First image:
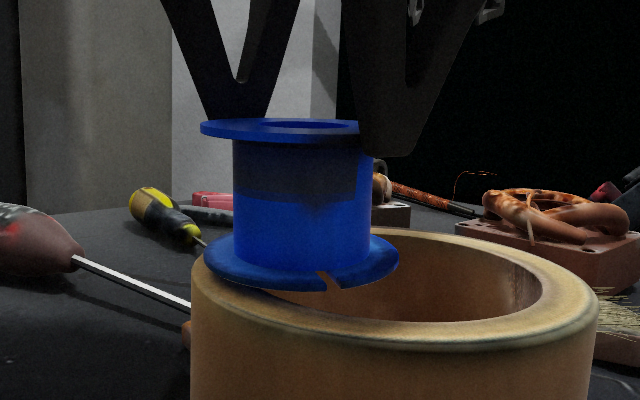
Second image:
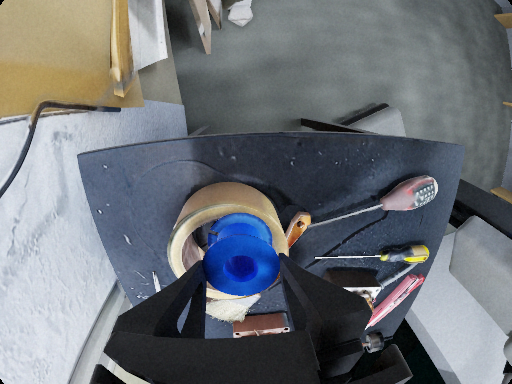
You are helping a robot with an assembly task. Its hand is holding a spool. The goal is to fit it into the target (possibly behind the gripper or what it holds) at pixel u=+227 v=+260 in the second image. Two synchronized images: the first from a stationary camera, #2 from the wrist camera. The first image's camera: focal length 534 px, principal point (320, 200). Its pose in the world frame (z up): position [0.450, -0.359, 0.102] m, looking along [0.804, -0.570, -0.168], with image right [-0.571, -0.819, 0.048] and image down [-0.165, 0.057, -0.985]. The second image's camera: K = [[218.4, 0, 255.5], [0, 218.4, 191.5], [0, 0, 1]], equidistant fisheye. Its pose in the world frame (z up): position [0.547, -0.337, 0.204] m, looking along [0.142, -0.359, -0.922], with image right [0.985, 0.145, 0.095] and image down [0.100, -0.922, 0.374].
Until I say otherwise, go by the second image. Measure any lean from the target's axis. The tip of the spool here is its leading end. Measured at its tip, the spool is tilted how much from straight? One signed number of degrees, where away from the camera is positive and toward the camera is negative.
+2.6°
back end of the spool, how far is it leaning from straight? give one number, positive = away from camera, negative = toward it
-2.6°
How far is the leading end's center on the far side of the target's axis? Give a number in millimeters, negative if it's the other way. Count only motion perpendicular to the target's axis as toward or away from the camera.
-22.4
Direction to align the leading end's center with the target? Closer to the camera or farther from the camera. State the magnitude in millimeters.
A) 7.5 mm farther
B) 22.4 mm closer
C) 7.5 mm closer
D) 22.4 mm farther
D
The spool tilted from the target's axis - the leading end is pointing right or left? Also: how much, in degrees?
1.2° right
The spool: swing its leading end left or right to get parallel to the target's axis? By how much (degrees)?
1.2° left
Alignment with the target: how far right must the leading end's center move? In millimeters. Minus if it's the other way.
-10.4
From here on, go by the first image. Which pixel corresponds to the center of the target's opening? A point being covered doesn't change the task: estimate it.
(388, 265)
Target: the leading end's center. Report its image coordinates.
(301, 255)
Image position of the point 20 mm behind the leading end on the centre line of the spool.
(303, 180)
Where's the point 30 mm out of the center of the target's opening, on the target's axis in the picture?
(396, 157)
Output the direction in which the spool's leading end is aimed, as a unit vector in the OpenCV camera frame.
[-0.03, 0.98, 0.21]
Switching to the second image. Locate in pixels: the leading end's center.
(239, 241)
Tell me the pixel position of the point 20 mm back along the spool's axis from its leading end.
(240, 256)
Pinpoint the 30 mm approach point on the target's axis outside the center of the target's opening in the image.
(226, 286)
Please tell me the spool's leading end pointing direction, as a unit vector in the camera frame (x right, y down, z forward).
[-0.08, -0.33, 0.94]
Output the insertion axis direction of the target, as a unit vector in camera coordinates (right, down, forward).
[-0.09, -0.37, 0.92]
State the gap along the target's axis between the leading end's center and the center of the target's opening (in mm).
3.6
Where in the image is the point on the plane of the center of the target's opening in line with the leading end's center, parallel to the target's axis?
(239, 238)
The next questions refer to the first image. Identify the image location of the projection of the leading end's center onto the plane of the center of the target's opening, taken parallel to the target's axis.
(301, 269)
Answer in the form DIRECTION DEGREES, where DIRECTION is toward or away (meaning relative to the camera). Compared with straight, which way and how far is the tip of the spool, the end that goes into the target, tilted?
away 2.6
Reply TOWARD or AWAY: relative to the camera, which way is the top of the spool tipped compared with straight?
TOWARD
